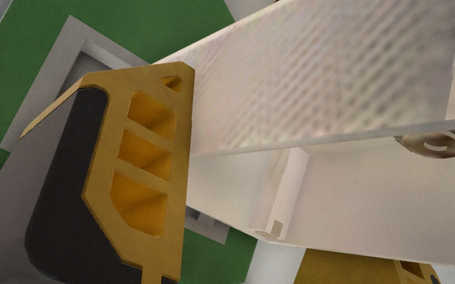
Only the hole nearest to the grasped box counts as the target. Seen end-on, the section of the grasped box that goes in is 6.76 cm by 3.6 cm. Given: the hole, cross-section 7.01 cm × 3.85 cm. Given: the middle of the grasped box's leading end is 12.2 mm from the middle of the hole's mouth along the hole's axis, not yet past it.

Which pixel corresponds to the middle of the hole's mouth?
x=152, y=139
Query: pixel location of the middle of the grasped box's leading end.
x=210, y=159
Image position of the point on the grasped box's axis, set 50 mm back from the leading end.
x=314, y=154
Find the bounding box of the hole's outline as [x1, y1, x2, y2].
[31, 37, 244, 226]
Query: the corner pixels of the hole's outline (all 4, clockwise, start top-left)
x=84, y=37, x=244, y=134, x=212, y=226, x=31, y=145
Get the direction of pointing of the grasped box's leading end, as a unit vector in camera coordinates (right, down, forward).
[-0.56, 0.06, 0.83]
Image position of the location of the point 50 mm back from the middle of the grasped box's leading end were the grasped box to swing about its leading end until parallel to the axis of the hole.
x=316, y=152
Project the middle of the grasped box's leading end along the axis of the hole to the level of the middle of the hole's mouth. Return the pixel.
x=192, y=160
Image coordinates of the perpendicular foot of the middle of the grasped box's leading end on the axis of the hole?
x=169, y=136
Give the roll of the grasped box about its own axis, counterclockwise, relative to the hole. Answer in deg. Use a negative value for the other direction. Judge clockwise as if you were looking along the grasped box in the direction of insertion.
0
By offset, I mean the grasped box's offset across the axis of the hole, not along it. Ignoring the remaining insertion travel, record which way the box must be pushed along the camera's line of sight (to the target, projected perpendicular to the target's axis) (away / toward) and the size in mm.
Toward, 14.9 mm
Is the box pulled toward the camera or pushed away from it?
pushed
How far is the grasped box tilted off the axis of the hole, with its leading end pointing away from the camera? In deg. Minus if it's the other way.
1
